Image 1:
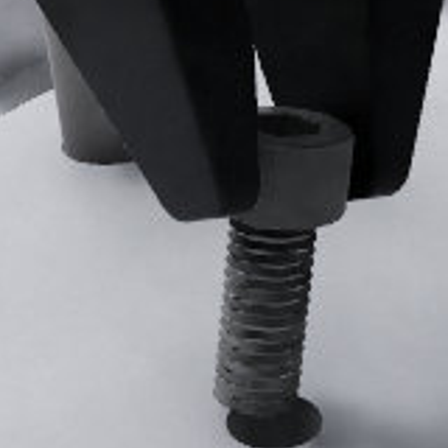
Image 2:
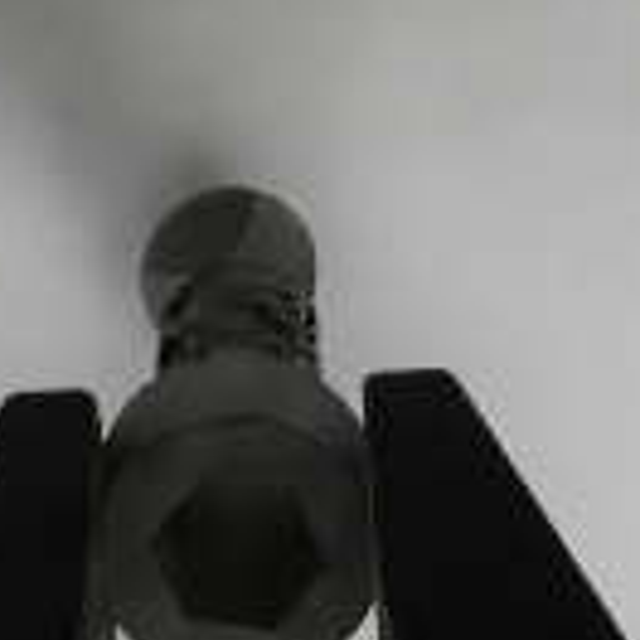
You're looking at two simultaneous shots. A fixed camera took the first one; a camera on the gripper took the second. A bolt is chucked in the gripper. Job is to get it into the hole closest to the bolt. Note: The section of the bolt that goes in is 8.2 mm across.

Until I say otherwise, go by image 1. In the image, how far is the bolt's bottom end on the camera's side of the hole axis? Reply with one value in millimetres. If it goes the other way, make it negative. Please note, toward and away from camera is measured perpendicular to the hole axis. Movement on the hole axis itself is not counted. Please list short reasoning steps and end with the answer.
Image 1: leading end at (255, 397), hole at (274, 420)
Image 2: leading end at (239, 335), hole at (228, 274)
Let g be the gap along the axis, d the offset away from image 1's camera, and s the offset to the right in image 1
s ≈ -1.6 mm
In image 1 it looks 2.3 mm out along the axis: 0.81 g + 0.58 d = 2.3
In image 2 it looks -1.4 mm across the axis (right is positive): -0.86 d - 0.5 s = -1.4
Solving: g = 1.0 mm, d = 2.6 mm
=> -2.6

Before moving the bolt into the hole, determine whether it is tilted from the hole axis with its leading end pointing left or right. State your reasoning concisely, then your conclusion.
Leading end at (255, 397)
20 mm back along its center line: (274, 207)
If it were straight, that would be at (234, 217)
The difference has a component of 41.3 px right
At about 10.89 px/mm, that's 41.3 / 10.89 = 3.8 mm
Its rear end leans asin(3.8 / 20) = 11° that way, so its leading end points left
=> left

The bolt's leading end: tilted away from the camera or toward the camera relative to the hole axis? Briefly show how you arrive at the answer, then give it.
If it were straight, the bolt would be seen about 55° from end-on
It's seen about 62° from end-on
Its rear end leans 62 - 55 = 7° away from the camera, so its leading end points toward the camera
=> toward
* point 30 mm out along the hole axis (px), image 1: (243, 140)
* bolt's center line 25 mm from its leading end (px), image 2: (237, 524)
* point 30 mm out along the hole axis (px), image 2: (376, 480)
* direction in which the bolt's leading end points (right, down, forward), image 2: [0.06, -0.18, 0.98]
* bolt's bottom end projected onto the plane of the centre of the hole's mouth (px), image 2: (235, 328)
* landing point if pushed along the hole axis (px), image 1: (256, 406)

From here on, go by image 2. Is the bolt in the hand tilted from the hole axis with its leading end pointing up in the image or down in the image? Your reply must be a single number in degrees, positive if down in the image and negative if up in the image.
-1

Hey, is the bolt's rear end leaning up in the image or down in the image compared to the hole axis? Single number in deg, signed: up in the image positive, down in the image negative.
-1
